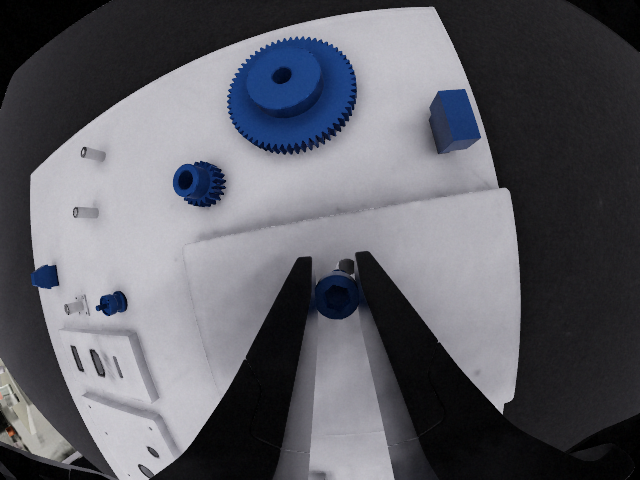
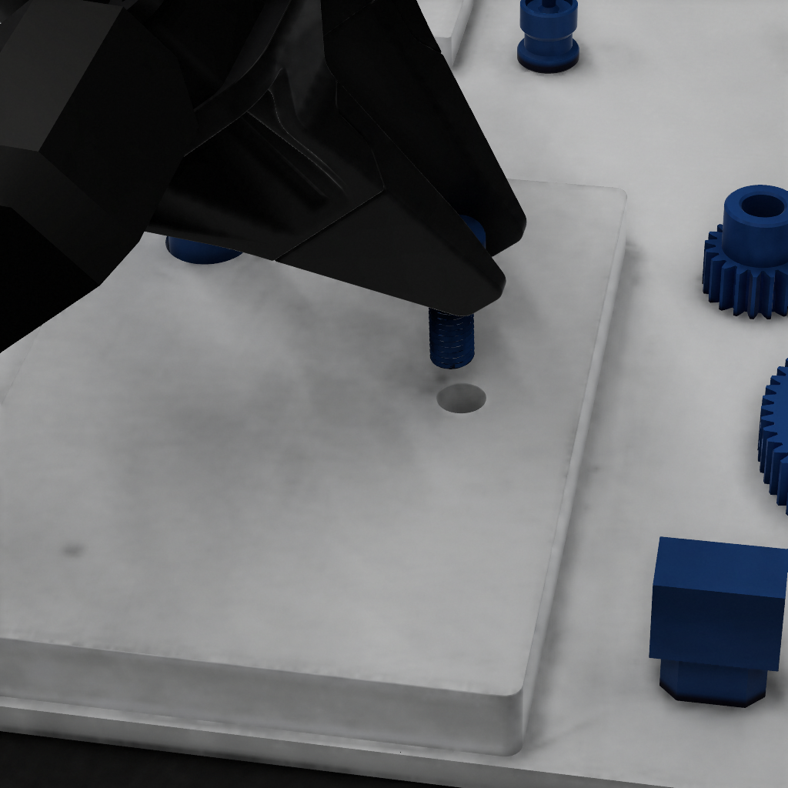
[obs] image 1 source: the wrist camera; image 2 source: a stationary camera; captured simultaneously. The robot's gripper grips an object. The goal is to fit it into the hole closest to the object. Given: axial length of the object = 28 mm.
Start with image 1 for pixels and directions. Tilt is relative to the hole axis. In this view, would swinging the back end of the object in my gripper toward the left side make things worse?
No

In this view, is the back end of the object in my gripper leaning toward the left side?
No

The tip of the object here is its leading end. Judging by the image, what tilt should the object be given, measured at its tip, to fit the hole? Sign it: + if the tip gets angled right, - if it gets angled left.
4°

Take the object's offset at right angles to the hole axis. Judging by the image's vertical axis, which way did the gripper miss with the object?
Down

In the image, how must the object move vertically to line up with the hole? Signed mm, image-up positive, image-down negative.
+3 mm

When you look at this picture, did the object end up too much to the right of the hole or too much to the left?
left

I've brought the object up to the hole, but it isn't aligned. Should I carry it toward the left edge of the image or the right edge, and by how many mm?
The right edge, 3 mm
